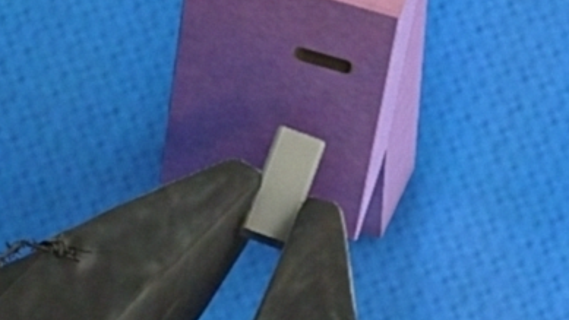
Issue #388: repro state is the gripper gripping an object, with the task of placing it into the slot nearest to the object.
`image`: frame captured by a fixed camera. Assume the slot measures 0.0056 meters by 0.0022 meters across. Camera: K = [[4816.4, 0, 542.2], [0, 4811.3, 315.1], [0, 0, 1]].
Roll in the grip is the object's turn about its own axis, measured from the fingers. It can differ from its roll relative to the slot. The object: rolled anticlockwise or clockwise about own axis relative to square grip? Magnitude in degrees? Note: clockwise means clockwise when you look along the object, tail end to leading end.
clockwise, 6°
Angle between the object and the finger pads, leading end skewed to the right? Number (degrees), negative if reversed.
-6
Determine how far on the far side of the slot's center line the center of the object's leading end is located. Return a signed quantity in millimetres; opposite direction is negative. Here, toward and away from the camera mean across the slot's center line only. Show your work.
Leading end at x=300, y=137, slot at x=323, y=60
Gap along the axis ≈ 7.7 mm
Pushed straight in, it lands at x=321, y=78
Its miss has a component of 17.4 px further from the camera
Scale that way ≈ 5.73 px/mm
Offset = 17.4 / 5.73 = 3.0 mm
Answer: 3.0
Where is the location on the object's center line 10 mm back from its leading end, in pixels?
x=272, y=215
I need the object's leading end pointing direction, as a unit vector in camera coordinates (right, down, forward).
[0.25, -0.79, 0.56]
